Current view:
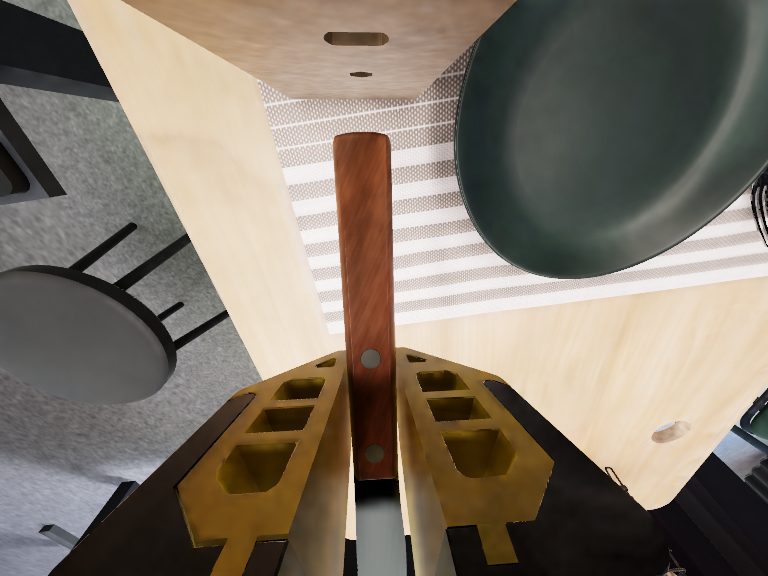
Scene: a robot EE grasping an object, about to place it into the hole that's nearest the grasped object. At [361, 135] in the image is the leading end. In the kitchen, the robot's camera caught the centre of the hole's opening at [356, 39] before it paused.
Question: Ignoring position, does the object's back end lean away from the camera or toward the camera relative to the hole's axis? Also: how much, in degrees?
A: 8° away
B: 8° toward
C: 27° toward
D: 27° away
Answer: C
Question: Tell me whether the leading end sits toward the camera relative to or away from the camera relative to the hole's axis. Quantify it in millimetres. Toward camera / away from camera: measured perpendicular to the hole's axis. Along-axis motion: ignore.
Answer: Toward, 8.7 mm
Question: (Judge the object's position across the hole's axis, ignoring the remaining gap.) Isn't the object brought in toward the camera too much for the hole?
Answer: Yes
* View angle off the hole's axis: 75°
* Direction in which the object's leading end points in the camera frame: [-0.04, -1.00, -0.03]
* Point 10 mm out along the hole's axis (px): [358, 85]
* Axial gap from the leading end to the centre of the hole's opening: 22.8 mm
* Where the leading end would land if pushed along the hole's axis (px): [357, 27]
